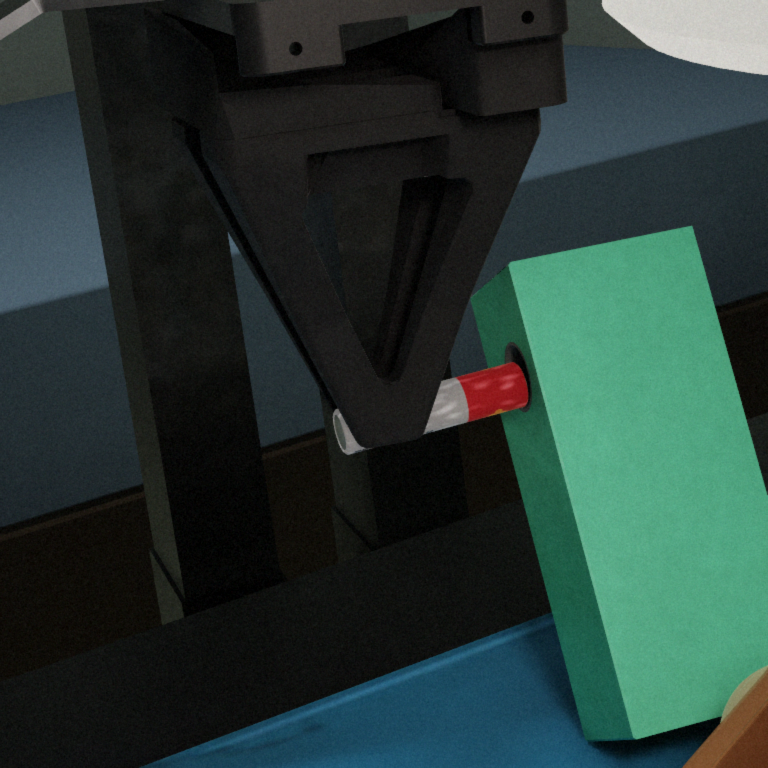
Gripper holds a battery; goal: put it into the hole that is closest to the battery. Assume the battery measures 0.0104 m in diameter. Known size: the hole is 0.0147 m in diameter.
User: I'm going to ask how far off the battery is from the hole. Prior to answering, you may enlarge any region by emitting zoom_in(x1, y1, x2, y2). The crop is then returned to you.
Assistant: zoom_in(400, 300, 570, 470)
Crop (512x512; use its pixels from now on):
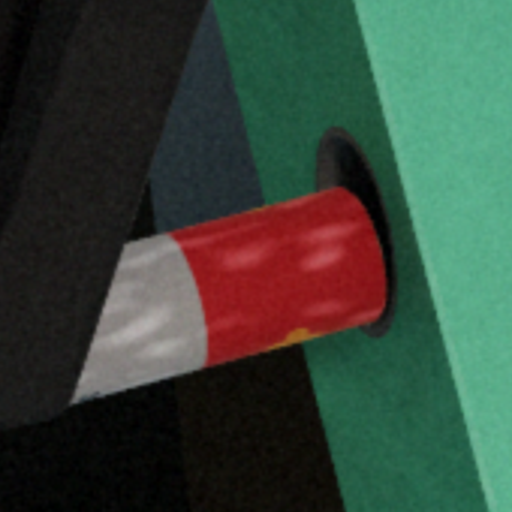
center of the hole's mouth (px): (355, 232)
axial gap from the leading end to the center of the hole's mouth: 0.5 mm
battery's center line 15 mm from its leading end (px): (188, 299)
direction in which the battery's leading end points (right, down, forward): [0.94, -0.25, 0.23]
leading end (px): (375, 249)

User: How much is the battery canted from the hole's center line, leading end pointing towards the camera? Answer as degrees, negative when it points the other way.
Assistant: 2
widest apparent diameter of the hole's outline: 195 px
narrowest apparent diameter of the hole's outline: 63 px
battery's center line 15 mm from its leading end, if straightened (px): (187, 289)

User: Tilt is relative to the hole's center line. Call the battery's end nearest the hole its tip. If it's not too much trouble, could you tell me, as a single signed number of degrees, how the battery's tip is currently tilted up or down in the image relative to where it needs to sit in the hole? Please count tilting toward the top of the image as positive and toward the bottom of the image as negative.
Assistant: +3°

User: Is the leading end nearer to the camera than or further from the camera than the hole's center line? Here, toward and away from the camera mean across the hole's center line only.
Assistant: nearer

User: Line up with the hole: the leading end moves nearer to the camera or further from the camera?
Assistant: further
